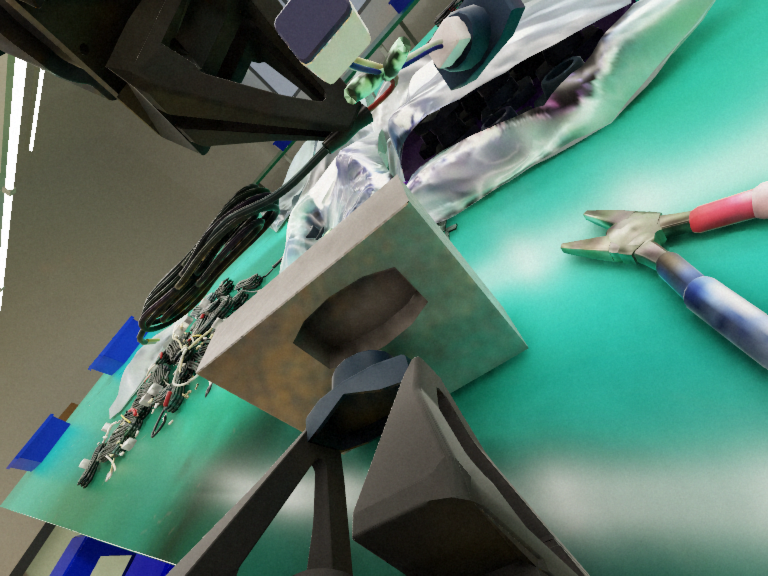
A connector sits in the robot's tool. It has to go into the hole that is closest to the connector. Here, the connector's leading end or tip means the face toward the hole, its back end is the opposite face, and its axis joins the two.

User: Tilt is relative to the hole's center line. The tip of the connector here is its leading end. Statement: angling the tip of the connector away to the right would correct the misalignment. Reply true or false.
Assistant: true
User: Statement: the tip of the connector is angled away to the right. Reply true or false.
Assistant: false
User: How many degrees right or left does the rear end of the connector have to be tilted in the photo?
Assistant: 7° left.
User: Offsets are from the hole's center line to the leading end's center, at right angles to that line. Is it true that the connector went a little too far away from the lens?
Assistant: Yes
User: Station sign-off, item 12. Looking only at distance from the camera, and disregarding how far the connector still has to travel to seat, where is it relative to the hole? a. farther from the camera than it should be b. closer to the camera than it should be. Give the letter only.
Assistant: a
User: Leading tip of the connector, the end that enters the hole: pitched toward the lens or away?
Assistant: Toward the lens
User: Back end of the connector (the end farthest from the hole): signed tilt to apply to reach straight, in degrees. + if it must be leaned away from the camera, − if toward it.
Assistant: -8°
